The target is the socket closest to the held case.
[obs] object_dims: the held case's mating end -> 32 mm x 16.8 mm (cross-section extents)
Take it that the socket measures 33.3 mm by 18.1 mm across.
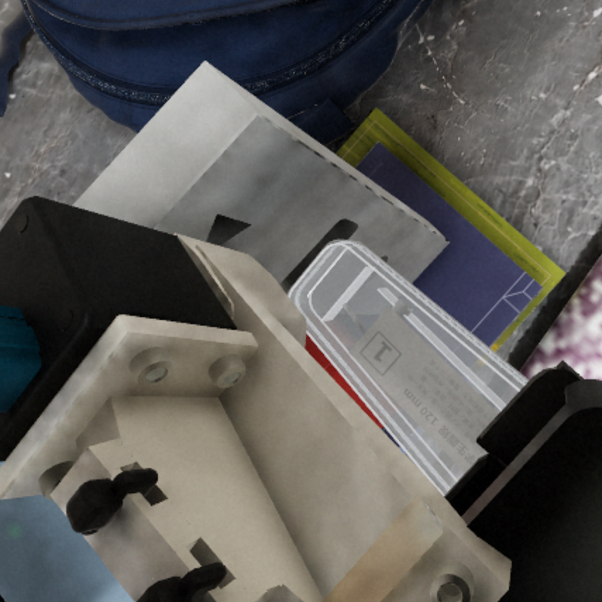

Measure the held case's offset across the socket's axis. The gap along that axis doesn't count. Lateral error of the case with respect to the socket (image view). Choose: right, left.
Left
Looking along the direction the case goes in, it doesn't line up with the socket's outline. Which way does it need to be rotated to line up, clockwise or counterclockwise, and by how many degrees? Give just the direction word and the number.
clockwise 6.6
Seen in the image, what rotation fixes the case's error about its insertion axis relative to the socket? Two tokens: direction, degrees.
clockwise 6.6
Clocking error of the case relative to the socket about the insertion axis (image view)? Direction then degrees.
CCW 6.6 deg
